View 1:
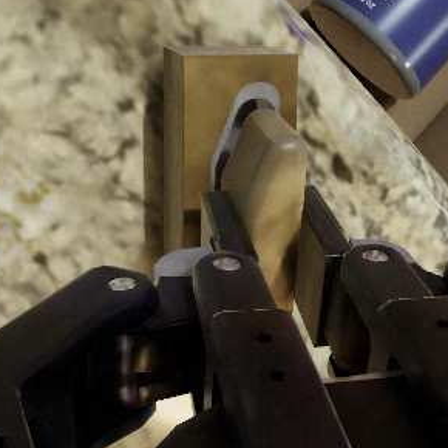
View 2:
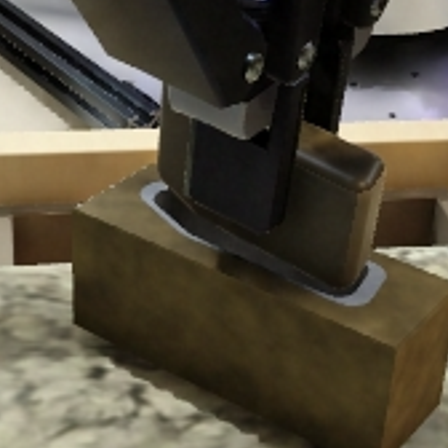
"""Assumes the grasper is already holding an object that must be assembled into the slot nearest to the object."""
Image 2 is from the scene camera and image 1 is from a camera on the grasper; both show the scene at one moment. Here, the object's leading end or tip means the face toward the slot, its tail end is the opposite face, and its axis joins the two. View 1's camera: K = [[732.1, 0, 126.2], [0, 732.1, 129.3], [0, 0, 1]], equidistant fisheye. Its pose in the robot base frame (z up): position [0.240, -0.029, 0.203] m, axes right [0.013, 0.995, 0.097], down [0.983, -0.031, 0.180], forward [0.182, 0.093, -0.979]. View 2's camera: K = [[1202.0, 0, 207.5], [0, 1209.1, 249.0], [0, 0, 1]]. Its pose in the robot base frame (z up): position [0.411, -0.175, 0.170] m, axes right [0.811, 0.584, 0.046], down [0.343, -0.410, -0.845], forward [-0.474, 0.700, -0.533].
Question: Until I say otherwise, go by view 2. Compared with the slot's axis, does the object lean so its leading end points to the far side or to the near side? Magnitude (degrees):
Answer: Far side, 7°

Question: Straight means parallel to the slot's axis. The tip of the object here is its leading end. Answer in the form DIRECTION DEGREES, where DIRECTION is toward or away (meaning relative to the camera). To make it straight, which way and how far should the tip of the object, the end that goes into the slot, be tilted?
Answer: toward 7

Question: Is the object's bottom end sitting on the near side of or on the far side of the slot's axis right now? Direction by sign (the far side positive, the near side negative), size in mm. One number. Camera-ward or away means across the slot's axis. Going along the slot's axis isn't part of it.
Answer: -0.4

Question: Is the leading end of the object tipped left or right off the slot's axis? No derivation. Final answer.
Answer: Left

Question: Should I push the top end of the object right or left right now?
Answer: Left
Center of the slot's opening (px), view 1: (242,209)
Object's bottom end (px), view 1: (244,214)
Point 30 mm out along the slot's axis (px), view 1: (277,249)
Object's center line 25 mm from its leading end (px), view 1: (264,258)
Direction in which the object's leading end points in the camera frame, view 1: [-0.03, -0.28, 0.96]
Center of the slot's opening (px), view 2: (251,238)
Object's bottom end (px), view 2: (252,227)
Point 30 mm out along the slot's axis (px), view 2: (260,114)
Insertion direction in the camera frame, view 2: [-0.05, 0.84, 0.53]
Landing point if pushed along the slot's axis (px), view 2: (251,239)
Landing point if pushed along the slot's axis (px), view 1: (241,210)

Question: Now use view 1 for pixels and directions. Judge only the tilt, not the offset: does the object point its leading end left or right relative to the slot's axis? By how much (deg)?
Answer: Right, 4°

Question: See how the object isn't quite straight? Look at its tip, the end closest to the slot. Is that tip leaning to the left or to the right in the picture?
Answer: Right
